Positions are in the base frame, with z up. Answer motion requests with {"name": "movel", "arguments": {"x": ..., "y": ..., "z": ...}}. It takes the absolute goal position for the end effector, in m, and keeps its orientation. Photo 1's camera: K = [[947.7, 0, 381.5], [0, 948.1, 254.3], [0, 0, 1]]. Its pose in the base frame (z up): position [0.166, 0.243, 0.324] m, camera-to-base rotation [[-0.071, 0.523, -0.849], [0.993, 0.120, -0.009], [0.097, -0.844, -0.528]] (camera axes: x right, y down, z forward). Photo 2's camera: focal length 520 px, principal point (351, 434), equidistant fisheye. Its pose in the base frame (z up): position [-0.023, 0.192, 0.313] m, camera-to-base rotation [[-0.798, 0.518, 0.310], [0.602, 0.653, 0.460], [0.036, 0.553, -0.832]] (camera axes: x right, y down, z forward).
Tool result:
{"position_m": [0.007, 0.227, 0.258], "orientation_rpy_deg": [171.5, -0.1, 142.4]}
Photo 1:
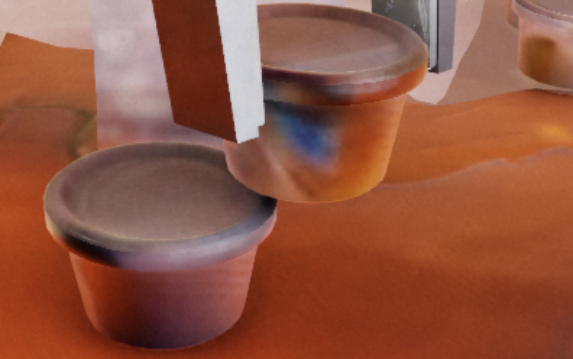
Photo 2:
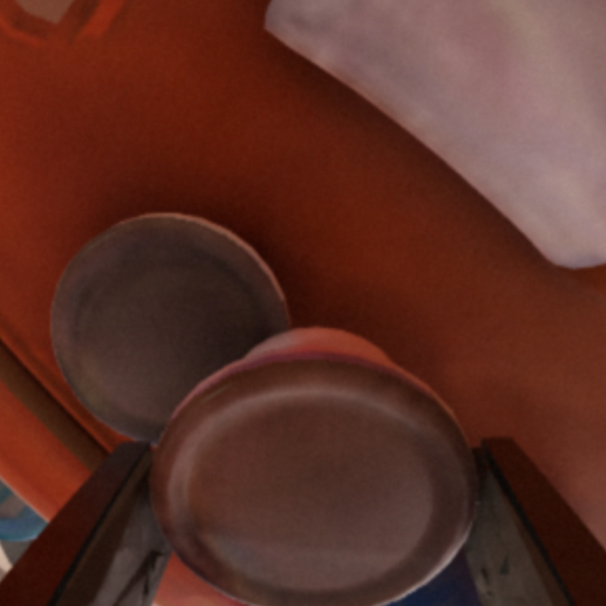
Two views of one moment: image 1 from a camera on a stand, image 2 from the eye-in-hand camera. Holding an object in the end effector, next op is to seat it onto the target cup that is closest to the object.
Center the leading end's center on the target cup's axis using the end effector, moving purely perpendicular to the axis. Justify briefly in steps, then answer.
Now at [0.007, 0.227, 0.258]
Move by [0.012, -0.024, 0.000]
x: 0.007 + 0.012 = 0.019
y: 0.227 - 0.024 = 0.203
z: 0.258 + 0.000 = 0.258
Final answer: {"name": "movel", "arguments": {"x": 0.019, "y": 0.203, "z": 0.258}}

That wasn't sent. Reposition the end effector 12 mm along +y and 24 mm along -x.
{"name": "movel", "arguments": {"x": -0.017, "y": 0.239, "z": 0.258}}
